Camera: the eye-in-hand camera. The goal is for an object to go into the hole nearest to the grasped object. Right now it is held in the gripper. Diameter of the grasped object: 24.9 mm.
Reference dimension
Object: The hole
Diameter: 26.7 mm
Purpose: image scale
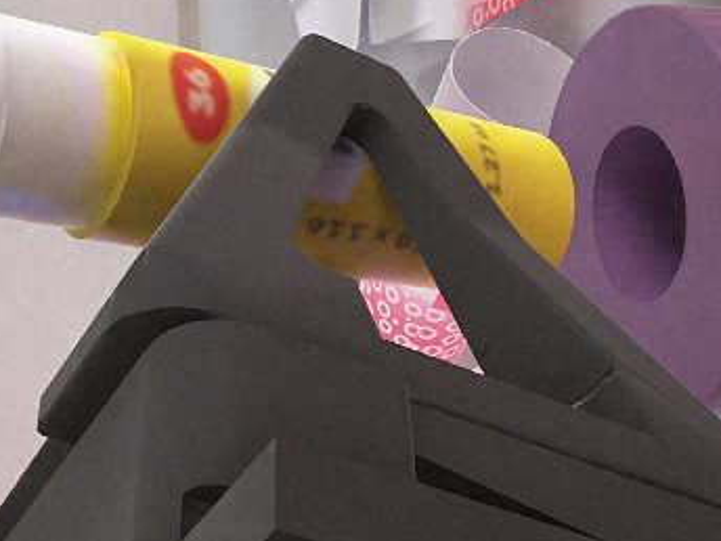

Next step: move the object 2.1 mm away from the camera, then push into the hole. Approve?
Not yet. That move goes the wrong way. Tilt the object's tail end 10° down in the image and 16° away from the camera, pivoting on its leading end. Shift the object 2.1 mm toward the camera. Then push it straight in.
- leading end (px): (518, 216)
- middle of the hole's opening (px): (636, 214)
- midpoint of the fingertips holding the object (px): (309, 126)
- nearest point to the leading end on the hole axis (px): (524, 219)
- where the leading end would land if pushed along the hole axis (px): (629, 211)
